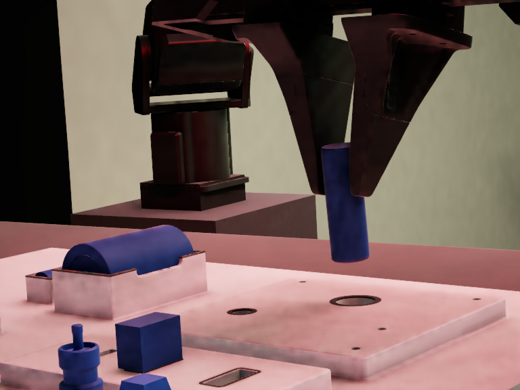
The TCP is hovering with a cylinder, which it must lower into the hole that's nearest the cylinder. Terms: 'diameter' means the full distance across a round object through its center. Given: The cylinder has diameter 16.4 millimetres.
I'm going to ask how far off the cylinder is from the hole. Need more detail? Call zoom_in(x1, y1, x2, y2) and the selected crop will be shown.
zoom_in(220, 130, 470, 380)
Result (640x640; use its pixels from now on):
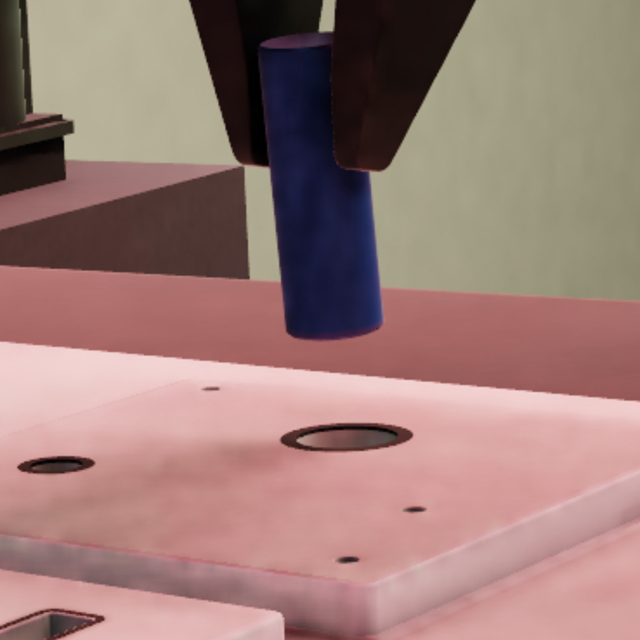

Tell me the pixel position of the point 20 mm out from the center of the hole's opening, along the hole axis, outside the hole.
(341, 318)

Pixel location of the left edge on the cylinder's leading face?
(286, 333)

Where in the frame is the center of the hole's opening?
(346, 436)

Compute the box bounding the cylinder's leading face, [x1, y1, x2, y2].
[286, 316, 383, 341]

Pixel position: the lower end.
(335, 328)

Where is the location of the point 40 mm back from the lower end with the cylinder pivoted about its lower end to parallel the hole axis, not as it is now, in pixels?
(324, 90)

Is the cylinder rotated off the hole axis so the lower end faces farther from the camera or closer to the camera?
farther

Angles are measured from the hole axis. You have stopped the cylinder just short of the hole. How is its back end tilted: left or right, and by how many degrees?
Left, 3°

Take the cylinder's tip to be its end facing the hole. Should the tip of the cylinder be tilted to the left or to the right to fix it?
The tip should be tilted to the left.

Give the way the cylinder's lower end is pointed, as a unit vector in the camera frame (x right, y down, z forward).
[0.11, 0.98, 0.18]

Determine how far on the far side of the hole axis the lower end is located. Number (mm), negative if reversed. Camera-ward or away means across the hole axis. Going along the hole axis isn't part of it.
2.6

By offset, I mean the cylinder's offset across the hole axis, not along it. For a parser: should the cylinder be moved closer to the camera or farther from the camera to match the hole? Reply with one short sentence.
It should be moved closer to the camera.

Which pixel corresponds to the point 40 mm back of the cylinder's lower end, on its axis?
(312, 93)

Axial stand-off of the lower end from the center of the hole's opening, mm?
17.8 mm

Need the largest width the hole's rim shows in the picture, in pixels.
103 px

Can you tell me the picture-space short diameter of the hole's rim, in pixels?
22 px

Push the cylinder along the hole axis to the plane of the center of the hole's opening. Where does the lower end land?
(339, 433)

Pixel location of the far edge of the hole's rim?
(345, 425)
